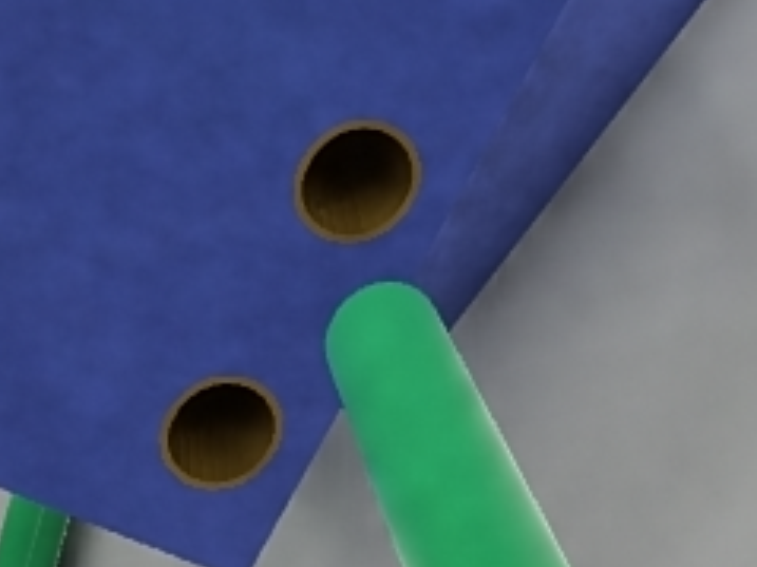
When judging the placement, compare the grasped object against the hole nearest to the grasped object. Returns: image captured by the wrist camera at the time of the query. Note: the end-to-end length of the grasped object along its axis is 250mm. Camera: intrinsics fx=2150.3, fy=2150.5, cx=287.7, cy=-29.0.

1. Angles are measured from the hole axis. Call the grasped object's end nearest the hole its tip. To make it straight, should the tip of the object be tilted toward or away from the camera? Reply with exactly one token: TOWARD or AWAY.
TOWARD

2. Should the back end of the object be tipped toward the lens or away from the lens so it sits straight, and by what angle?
Away from the lens, 5°

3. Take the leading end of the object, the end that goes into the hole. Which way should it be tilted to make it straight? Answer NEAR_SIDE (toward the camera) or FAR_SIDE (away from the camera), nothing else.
NEAR_SIDE

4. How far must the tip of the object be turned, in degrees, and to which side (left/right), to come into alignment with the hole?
4 degrees, right

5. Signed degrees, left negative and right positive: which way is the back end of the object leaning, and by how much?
+4°

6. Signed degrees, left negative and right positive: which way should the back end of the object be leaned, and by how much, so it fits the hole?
-4°

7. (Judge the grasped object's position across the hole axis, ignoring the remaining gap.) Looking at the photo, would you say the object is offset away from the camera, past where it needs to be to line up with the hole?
No

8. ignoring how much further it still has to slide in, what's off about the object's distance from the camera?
it's too close

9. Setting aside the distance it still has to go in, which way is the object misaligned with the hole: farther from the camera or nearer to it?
Nearer

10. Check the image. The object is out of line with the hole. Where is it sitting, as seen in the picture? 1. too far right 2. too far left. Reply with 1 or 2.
2

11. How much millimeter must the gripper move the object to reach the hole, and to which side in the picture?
1 mm to the right
